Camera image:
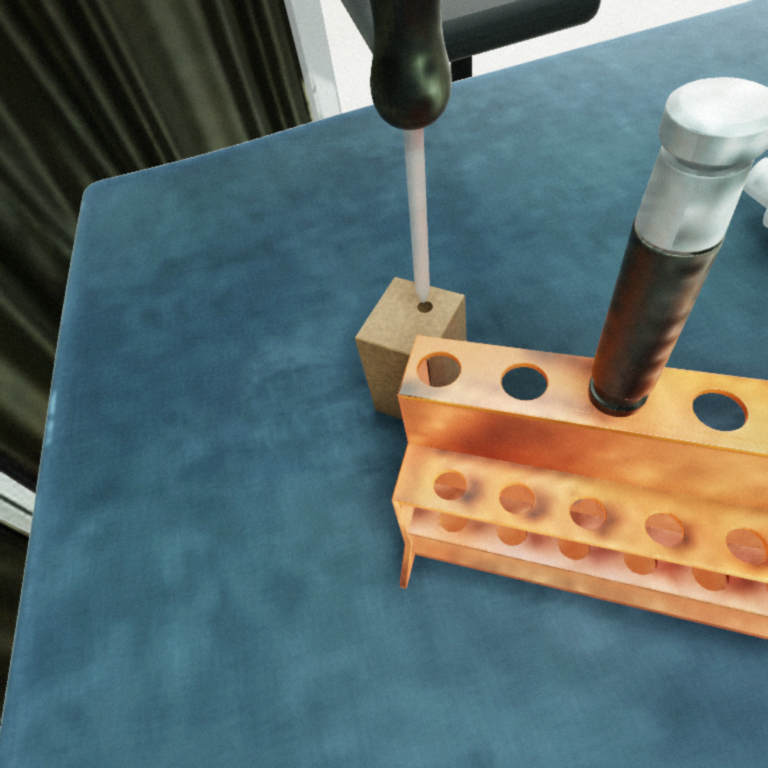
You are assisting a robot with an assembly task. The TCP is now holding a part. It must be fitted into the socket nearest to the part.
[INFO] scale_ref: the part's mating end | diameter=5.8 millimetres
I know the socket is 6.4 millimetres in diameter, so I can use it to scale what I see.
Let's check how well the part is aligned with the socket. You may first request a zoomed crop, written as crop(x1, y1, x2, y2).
crop(390, 240, 490, 340)
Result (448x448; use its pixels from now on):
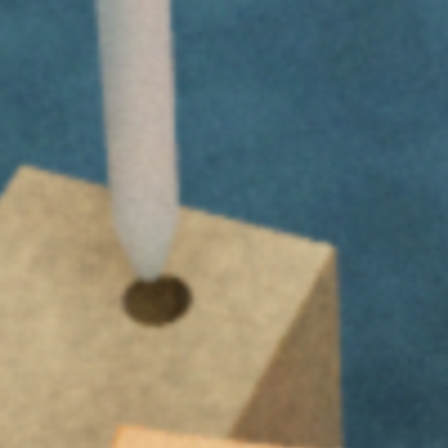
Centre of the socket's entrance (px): [156, 300]
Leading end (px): [148, 269]
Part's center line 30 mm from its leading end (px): [134, 22]
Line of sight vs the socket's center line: 43 deg
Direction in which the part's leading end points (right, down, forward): [0.10, 0.51, 0.85]
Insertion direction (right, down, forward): [0.14, 0.57, 0.81]
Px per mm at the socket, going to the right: 11.1
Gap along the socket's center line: 4.0 mm
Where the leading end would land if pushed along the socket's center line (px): [152, 299]
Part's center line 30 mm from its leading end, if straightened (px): [117, 6]
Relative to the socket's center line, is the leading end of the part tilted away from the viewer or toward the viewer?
Away
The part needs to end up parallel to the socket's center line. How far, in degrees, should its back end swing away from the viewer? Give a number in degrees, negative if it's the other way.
4
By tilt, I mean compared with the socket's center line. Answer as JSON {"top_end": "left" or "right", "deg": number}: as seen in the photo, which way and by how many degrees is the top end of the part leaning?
{"top_end": "right", "deg": 2}
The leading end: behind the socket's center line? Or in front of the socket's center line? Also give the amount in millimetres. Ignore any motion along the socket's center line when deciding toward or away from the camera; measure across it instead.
Behind, 0.1 mm
